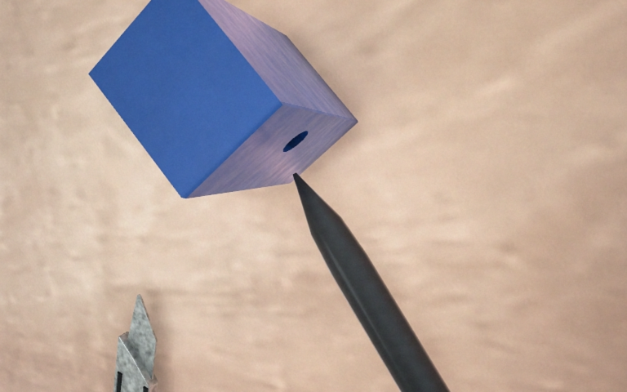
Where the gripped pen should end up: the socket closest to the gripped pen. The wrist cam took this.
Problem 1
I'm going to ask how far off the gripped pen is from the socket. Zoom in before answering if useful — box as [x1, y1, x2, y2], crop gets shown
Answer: [200, 70, 380, 250]
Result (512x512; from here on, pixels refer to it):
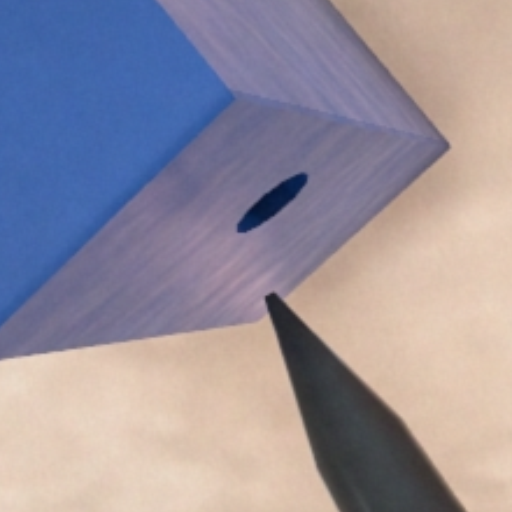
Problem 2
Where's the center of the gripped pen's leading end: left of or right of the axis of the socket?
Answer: left
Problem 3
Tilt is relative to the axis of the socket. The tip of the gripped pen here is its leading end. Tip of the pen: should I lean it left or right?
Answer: Left.
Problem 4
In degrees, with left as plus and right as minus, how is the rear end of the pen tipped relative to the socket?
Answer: +7.5°
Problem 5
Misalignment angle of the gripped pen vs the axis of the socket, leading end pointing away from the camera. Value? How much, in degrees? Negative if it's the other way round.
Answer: 1.1
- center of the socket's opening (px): [272, 203]
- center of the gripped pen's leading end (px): [269, 295]
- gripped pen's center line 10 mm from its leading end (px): [333, 401]
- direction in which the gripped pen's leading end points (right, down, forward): [-0.51, -0.85, 0.16]
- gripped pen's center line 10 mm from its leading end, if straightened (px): [346, 392]
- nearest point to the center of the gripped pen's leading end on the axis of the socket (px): [317, 258]
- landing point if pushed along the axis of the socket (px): [224, 239]
